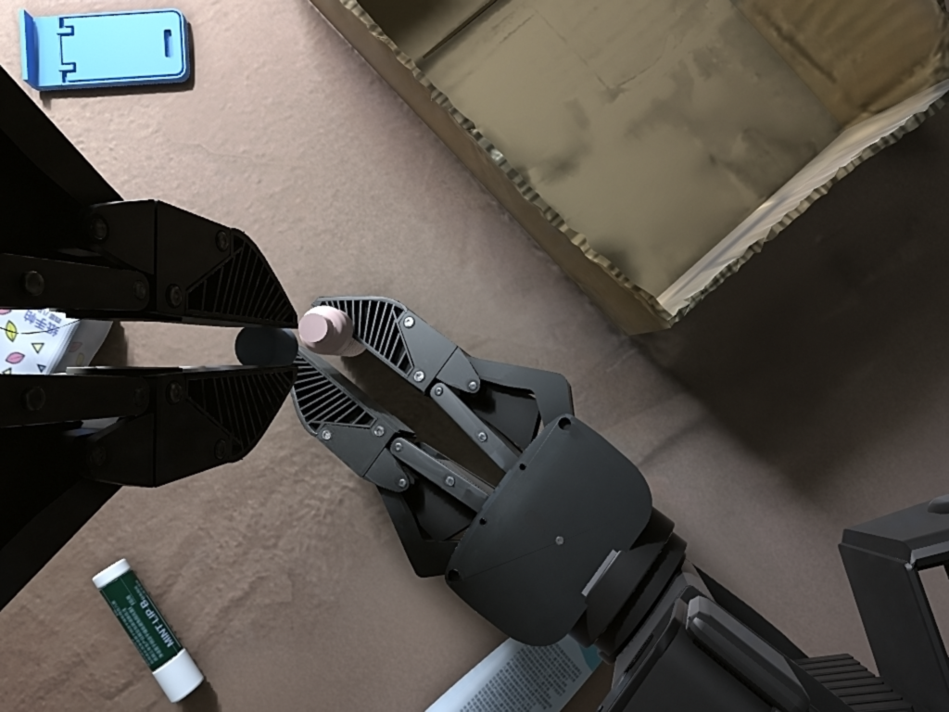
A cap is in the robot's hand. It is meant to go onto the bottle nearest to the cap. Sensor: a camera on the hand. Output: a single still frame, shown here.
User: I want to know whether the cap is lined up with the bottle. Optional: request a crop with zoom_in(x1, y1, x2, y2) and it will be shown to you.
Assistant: zoom_in(250, 290, 380, 420)
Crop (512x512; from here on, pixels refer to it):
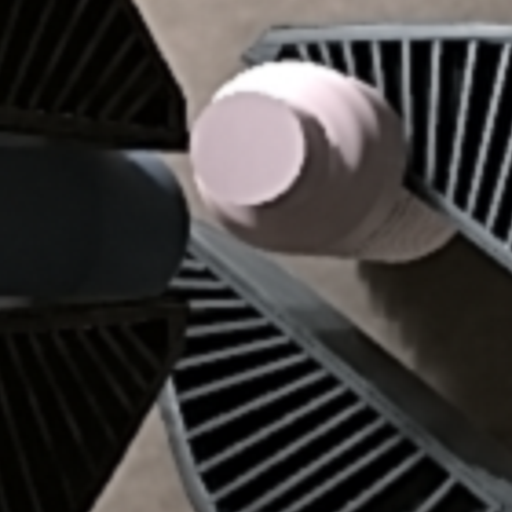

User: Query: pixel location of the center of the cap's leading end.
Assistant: (118, 226)

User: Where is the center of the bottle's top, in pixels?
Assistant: (247, 147)

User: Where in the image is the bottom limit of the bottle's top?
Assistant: (238, 205)

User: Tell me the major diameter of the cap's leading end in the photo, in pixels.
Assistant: 172 px

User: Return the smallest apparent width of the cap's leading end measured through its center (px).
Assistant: 151 px

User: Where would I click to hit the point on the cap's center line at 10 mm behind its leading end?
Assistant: (50, 224)

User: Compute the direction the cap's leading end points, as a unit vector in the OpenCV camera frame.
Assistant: [0.25, 0.01, 0.97]

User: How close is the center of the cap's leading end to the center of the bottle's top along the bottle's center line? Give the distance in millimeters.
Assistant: 27 mm

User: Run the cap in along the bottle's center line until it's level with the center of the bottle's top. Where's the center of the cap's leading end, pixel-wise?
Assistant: (208, 234)

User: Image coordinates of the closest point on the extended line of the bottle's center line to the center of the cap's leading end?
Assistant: (162, 128)

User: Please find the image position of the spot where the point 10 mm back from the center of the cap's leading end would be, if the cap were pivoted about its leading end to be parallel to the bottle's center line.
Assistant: (79, 223)

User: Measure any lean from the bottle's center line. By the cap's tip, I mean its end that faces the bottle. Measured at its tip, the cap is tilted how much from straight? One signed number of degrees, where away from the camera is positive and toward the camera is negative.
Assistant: -14°

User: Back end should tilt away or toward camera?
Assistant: toward

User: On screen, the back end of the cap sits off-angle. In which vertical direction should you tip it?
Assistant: Up

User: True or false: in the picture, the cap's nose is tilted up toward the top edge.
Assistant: True

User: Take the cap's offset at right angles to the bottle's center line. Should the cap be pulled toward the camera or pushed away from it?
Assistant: pulled

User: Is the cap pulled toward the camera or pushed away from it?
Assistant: pushed
